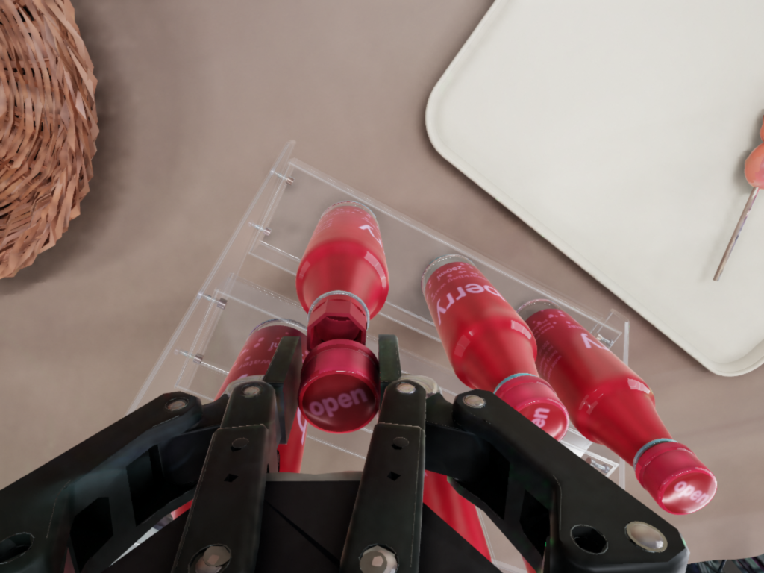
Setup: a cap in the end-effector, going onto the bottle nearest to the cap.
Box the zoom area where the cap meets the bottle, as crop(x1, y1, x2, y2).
crop(280, 280, 440, 440)
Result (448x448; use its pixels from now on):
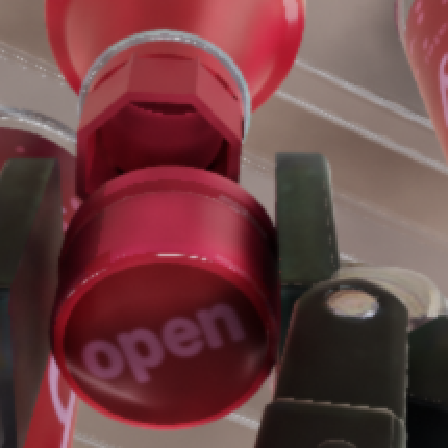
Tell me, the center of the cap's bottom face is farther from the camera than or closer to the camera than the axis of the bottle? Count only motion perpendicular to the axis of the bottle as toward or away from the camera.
Farther
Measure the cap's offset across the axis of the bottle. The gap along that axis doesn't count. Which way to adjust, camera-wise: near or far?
Near.
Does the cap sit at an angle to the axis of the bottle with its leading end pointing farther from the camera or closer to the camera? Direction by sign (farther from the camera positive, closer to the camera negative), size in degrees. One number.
-4.3
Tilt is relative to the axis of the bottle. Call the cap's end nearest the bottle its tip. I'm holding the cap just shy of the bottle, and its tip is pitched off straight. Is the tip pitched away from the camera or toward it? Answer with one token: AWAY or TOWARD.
TOWARD
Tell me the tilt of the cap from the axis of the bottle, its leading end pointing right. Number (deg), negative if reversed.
+0.1
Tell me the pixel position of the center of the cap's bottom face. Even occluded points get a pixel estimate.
(172, 260)
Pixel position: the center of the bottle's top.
(157, 167)
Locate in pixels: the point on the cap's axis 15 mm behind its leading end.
(166, 333)
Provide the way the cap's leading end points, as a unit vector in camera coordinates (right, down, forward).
[-0.04, -0.41, 0.91]
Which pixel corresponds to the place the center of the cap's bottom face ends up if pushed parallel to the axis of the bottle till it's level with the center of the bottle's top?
(174, 226)
